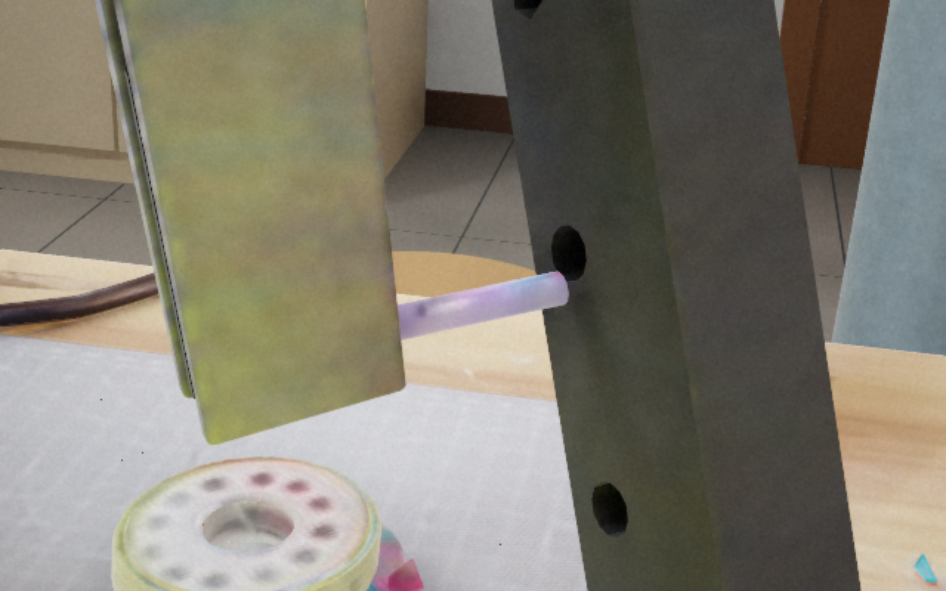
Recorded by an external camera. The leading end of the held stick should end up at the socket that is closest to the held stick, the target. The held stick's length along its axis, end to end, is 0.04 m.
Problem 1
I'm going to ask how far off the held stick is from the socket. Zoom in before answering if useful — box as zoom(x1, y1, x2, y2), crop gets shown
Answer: zoom(390, 140, 690, 440)
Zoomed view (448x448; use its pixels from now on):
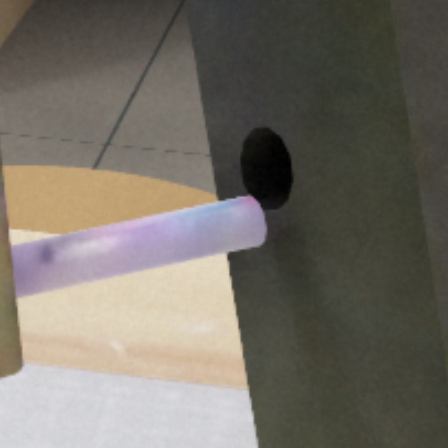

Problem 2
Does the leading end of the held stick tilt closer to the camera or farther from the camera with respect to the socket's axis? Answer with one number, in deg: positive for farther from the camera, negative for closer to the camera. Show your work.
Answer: If it were straight, the held stick would be seen about 56° from end-on
It's seen about 67° from end-on
Its tail end leans 67 - 56 = 11° farther from the camera, so its leading end points closer to the camera
Answer: -11

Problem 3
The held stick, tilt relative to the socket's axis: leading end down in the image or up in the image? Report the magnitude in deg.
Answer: 0 degrees

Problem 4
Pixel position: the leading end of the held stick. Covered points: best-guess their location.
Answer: (254, 220)

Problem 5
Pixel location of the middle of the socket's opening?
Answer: (266, 169)

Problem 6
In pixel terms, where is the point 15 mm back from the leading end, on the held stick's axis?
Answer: (123, 249)

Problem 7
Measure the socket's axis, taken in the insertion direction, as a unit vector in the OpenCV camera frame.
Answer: [0.85, -0.18, 0.50]

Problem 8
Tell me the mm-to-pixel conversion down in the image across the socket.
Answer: 9.5

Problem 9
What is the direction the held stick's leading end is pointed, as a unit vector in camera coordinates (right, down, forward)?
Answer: [0.92, -0.20, 0.34]

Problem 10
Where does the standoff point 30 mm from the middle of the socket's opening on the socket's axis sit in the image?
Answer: (19, 219)

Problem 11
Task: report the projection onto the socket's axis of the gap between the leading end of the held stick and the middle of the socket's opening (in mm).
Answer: 2.8

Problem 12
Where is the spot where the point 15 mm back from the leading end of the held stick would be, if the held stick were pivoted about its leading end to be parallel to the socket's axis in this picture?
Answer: (134, 246)

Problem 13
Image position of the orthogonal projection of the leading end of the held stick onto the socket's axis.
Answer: (244, 173)

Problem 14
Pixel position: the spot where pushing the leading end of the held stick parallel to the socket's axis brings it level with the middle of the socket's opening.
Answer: (276, 215)
